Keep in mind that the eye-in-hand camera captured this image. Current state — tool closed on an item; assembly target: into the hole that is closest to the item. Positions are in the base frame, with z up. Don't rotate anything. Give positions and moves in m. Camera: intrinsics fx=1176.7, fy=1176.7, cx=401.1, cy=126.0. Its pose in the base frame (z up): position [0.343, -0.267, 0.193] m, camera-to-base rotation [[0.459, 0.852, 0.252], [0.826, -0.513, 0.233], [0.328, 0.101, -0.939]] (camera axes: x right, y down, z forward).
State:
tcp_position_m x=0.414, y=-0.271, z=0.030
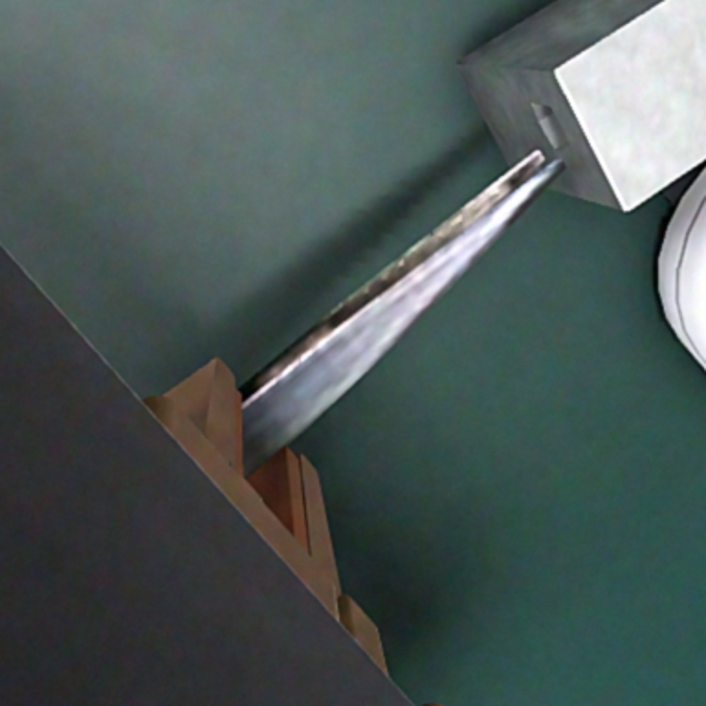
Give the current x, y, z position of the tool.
x=0.414, y=-0.271, z=0.030
